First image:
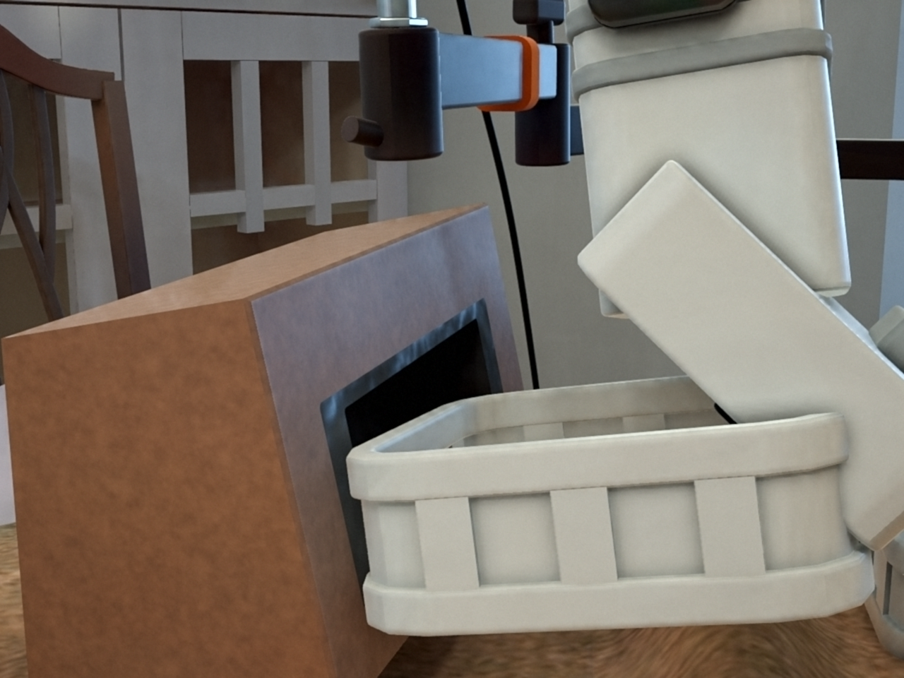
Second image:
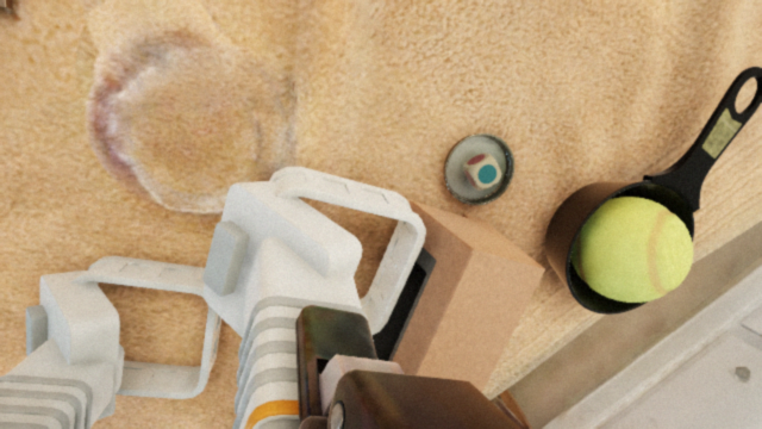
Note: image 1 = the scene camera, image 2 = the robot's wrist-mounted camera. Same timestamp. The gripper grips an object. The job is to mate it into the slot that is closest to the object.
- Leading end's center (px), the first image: (409, 499)
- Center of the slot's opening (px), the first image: (434, 427)
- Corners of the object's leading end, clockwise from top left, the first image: (336, 454), (447, 401), (464, 533), (359, 625)
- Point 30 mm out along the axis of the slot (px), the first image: (579, 409)
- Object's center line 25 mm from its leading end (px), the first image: (546, 489)
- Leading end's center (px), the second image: (397, 269)
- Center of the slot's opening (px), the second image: (387, 323)
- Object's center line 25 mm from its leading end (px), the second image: (354, 262)
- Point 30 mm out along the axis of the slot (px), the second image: (336, 315)
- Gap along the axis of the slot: 4 mm
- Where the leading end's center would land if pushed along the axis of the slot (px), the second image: (404, 271)
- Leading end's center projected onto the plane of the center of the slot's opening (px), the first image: (387, 501)

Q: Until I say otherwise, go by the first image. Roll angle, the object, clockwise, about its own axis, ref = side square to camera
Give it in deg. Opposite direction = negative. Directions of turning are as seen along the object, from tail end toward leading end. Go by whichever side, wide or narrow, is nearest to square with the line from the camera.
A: -11

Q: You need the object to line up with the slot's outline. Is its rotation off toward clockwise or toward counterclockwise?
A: It's off toward clockwise.

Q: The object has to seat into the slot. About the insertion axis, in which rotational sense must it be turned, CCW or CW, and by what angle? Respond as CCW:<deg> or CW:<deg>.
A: CCW:7

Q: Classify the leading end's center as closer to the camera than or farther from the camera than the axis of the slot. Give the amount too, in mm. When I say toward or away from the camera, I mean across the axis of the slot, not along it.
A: 27 mm closer

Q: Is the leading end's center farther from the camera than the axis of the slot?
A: No

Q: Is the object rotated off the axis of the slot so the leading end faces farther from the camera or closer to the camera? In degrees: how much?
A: 3° closer

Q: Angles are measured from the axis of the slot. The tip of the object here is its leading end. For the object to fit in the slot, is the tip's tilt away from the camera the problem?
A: No
